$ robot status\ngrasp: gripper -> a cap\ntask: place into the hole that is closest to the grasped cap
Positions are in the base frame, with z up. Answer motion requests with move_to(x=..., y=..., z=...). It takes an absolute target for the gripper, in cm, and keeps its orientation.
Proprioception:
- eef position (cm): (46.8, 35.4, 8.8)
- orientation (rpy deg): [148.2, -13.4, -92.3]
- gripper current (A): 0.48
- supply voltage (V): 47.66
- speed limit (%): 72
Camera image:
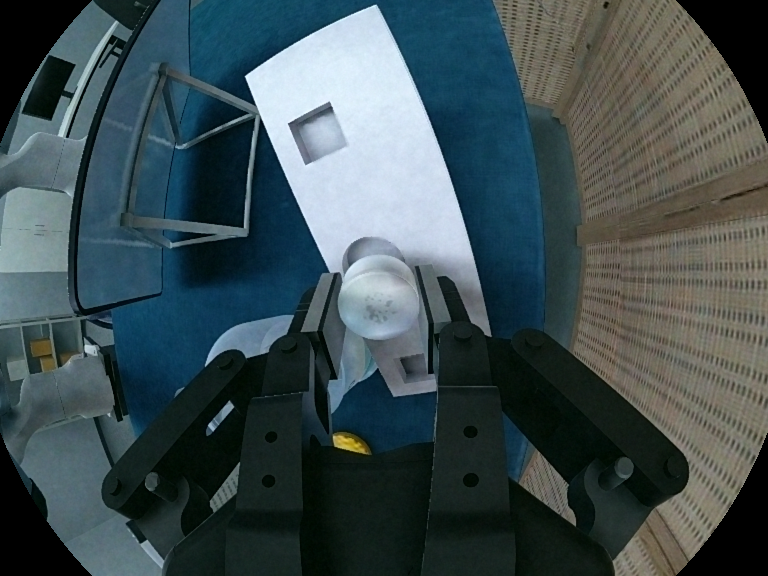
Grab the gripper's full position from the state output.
(46.8, 35.4, 8.8)

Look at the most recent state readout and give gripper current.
0.48 A

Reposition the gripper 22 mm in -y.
move_to(x=46.8, y=33.2, z=8.8)
